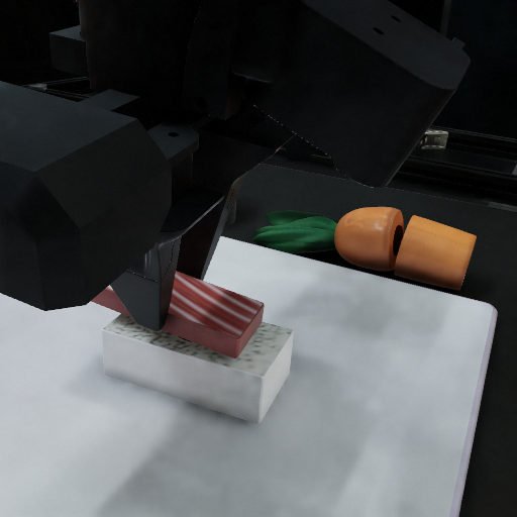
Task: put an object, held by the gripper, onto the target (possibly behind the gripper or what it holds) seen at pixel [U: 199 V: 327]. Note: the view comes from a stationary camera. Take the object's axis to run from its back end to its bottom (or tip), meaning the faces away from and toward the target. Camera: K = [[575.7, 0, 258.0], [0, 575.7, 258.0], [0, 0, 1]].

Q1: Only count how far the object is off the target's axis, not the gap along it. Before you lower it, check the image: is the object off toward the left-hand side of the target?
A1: Yes
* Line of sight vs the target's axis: 57°

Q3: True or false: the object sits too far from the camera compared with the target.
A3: True

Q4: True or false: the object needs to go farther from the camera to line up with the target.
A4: False

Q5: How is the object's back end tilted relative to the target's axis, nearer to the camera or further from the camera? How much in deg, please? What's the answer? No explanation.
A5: 9° nearer
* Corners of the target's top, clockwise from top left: (99, 327), (148, 289), (295, 327), (264, 376)

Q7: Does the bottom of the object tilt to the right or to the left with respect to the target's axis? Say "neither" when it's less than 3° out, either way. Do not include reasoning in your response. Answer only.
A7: neither
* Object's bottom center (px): (166, 309)
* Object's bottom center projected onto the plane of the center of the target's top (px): (166, 321)

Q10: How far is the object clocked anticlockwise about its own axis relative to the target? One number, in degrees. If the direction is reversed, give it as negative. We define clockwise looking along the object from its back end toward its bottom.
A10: -1

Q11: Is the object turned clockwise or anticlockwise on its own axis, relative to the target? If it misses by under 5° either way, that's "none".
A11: none
